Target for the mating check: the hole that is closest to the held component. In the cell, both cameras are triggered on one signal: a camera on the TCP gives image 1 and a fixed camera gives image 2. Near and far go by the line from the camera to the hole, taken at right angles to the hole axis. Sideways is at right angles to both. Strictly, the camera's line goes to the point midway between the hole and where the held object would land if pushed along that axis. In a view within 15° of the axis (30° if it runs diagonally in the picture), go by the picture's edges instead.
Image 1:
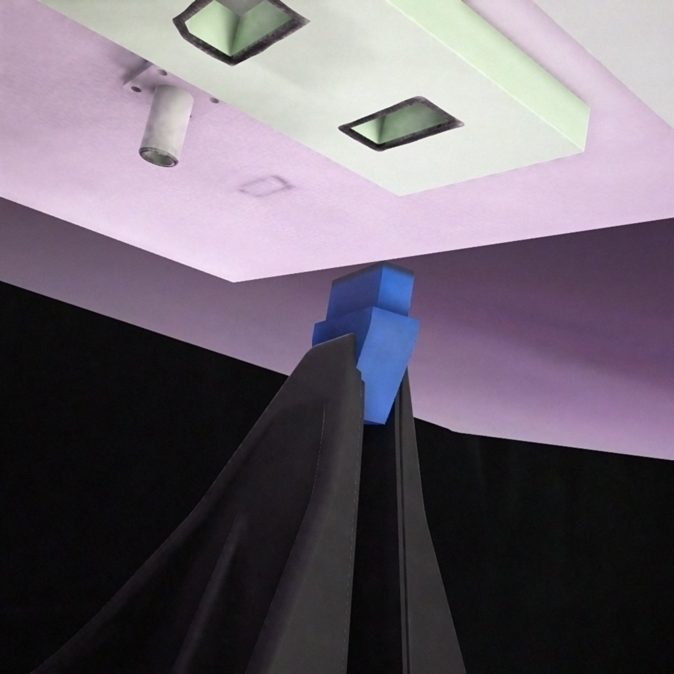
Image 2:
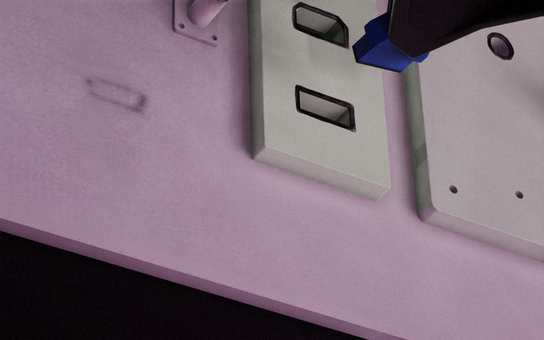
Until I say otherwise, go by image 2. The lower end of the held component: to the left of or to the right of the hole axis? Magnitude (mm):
Right, 0.6 mm
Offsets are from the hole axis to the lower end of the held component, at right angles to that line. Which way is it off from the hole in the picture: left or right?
Right
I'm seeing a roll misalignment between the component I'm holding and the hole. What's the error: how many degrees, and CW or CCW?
11° CCW
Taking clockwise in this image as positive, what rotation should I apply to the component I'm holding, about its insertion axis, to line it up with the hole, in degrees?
+11°
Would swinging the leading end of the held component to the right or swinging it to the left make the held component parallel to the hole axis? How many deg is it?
Right, 3 degrees
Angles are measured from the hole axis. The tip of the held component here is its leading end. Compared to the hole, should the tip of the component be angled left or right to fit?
Right.
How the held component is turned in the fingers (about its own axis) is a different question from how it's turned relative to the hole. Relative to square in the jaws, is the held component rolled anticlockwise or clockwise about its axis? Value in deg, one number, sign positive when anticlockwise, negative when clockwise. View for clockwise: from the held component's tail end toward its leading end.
14
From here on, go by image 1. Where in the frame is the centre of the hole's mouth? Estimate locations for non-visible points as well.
(397, 126)
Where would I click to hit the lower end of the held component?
(371, 276)
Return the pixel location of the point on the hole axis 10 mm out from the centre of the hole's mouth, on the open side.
(387, 175)
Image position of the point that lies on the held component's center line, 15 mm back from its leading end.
(358, 356)
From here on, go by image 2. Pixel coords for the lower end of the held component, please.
(376, 59)
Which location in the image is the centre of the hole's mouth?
(325, 108)
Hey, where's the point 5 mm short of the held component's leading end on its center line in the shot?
(385, 51)
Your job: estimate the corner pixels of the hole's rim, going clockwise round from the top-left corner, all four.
(299, 88), (350, 107), (351, 127), (300, 109)
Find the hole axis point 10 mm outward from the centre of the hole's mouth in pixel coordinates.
(341, 91)
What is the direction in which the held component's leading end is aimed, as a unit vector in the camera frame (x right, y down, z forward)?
[-0.56, 0.50, 0.66]
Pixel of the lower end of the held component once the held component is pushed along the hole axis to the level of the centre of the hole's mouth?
(326, 109)
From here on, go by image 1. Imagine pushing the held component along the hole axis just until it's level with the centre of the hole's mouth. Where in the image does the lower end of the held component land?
(400, 126)
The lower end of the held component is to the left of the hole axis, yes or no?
No
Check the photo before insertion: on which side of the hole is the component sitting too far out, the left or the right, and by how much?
The right, 0.6 mm
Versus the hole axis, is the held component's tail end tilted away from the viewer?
No
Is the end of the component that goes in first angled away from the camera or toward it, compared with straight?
away
